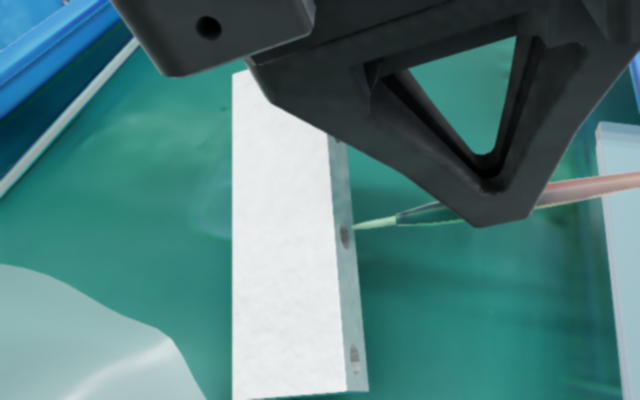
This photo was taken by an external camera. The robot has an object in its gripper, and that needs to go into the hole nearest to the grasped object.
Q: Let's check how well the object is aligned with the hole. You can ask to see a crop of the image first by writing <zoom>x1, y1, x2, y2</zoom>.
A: <zoom>290, 140, 460, 310</zoom>
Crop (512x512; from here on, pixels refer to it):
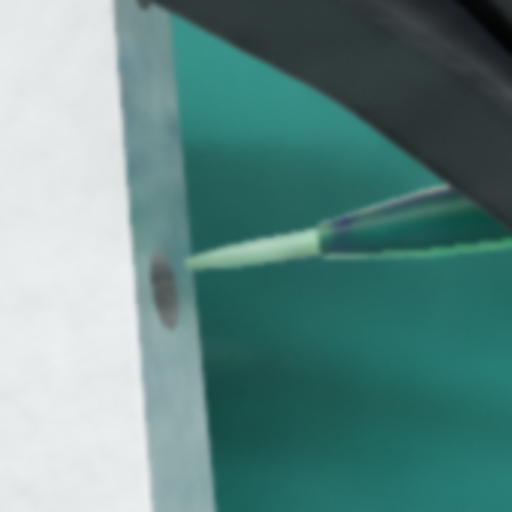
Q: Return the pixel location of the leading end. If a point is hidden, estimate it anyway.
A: (186, 263)
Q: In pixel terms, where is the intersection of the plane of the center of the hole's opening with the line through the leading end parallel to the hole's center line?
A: (164, 268)
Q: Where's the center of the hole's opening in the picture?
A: (164, 289)
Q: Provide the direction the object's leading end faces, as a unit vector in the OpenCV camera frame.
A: [-0.93, 0.18, 0.31]
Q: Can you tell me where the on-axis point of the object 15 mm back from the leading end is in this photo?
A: (342, 237)
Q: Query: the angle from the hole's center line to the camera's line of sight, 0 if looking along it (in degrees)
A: 72.6
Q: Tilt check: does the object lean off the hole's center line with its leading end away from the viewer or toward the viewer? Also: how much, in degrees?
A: 1.4 deg toward
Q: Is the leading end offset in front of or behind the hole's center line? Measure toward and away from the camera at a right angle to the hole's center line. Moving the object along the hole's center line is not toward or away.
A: behind
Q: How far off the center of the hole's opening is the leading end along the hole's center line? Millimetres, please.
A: 2 mm
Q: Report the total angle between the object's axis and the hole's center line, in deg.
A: 1.8
